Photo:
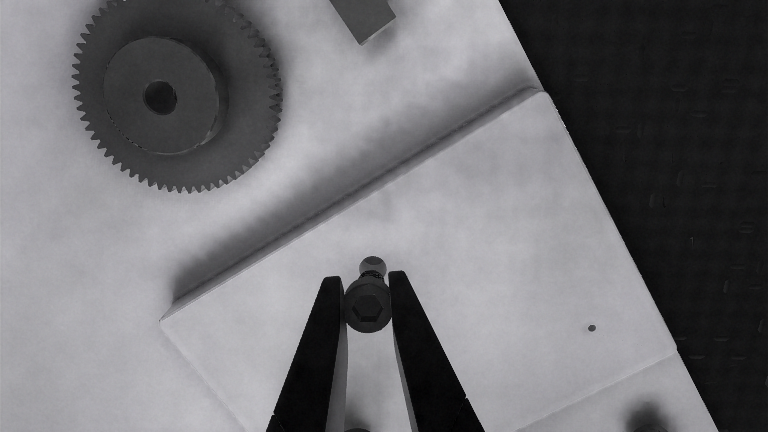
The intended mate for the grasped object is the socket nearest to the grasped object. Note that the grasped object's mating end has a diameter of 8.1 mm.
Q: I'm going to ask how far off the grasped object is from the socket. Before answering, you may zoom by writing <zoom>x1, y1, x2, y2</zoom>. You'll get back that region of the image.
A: <zoom>310, 220, 450, 360</zoom>
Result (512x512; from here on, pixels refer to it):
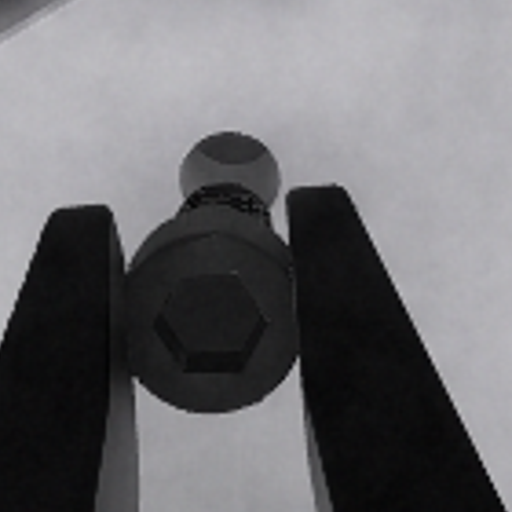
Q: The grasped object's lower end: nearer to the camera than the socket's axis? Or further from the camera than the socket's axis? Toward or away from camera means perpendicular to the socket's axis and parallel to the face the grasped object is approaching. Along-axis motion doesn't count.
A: Nearer
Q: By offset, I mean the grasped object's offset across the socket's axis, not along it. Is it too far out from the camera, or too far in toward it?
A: Too far in toward the camera, 2.2 mm.
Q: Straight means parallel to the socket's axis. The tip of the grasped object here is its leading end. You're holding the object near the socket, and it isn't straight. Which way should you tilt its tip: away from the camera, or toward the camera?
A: toward
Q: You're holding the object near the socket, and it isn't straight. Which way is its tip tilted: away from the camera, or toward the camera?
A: away
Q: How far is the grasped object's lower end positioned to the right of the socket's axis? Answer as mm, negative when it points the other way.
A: -0.2
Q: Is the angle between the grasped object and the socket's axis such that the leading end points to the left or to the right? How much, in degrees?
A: 1.0° right
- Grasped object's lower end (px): [223, 229]
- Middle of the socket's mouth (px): [229, 179]
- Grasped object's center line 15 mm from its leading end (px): [217, 275]
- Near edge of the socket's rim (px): [232, 133]
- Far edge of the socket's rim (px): [226, 224]
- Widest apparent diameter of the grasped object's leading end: 100 px
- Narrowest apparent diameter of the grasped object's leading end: 96 px
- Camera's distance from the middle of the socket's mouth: 16.9 cm
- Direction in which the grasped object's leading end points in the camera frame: [0.01, -0.09, 1.00]
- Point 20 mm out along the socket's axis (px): [223, 277]
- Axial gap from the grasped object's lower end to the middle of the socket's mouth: 15.7 mm
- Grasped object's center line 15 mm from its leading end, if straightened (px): [217, 314]
